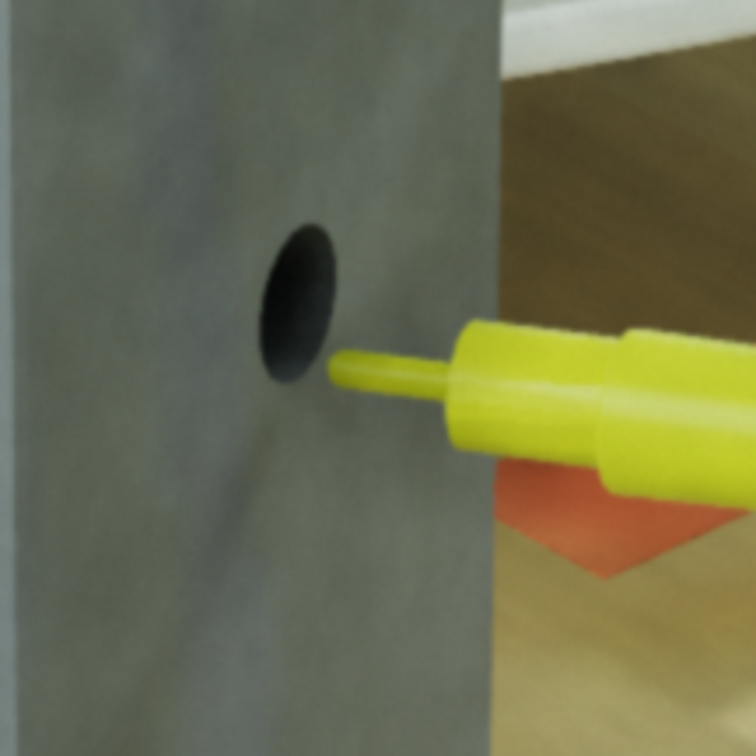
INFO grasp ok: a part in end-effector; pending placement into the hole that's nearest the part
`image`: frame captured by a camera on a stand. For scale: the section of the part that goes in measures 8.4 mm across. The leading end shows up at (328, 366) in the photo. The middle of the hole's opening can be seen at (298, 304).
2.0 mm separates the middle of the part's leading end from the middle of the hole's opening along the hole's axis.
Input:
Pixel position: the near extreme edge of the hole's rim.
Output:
(263, 296)

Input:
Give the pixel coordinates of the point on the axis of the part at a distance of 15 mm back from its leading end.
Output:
(546, 394)

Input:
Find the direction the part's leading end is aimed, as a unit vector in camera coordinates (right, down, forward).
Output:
[-0.96, -0.11, 0.27]

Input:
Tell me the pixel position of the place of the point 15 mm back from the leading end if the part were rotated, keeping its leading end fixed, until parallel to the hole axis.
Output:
(534, 409)

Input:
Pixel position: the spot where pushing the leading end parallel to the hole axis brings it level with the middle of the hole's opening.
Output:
(301, 361)

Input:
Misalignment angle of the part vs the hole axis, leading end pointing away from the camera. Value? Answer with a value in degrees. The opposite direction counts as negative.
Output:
-6

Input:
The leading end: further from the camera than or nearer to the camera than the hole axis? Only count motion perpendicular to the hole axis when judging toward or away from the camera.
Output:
further

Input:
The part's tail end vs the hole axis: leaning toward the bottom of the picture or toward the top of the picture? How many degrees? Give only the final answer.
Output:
4° up
